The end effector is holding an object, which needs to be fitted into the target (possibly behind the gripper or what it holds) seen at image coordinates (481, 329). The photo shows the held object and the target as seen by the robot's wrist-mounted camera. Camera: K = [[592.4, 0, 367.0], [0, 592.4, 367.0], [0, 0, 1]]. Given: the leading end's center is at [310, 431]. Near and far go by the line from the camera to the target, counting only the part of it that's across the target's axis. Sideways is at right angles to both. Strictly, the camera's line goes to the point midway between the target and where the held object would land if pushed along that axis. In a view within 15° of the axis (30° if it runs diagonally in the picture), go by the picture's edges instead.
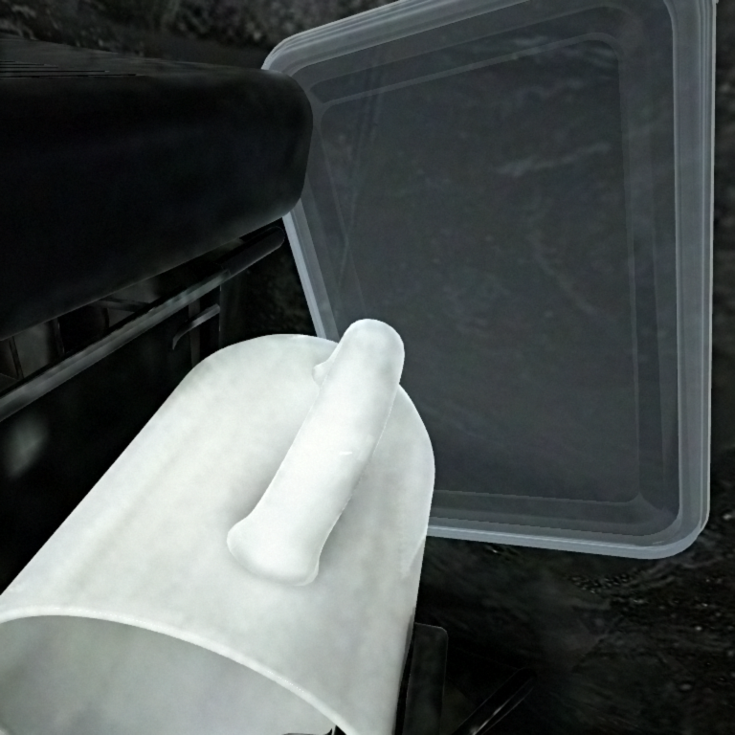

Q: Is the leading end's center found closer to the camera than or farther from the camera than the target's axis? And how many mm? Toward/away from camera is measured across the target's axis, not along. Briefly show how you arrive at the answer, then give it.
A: Leading end at [310, 431], target at [481, 329]
Gap along the axis ≈ 75.8 mm
Pushed straight in, it lands at [397, 325]
Its miss has a component of 43.2 px farther from the camera
Scale that way ≈ 2.24 px/mm
Offset = 43.2 / 2.24 = 19.3 mm
Final answer: 19.3 mm farther

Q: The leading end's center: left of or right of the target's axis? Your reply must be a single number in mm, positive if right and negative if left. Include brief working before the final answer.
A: Leading end at [310, 431], target at [481, 329]
Gap along the axis ≈ 75.8 mm
Pushed straight in, it lands at [397, 325]
Its miss has a component of 71.8 px left
Scale that way ≈ 2.58 px/mm
Offset = 71.8 / 2.58 = 27.8 mm
Final answer: -27.8

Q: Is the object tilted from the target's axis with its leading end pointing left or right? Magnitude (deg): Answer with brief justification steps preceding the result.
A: Leading end at [310, 431]
50 mm back along its center line: [251, 570]
If it were straight, that would be at [212, 552]
The difference has a component of 42.0 px right
At about 4.33 px/mm, that's 42.0 / 4.33 = 9.7 mm
Its back end leans asin(9.7 / 50) = 11° that way, so its leading end points left
Final answer: 11 degrees left

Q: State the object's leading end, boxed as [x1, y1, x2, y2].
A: [201, 331, 425, 512]

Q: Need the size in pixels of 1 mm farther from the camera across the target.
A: 2.4
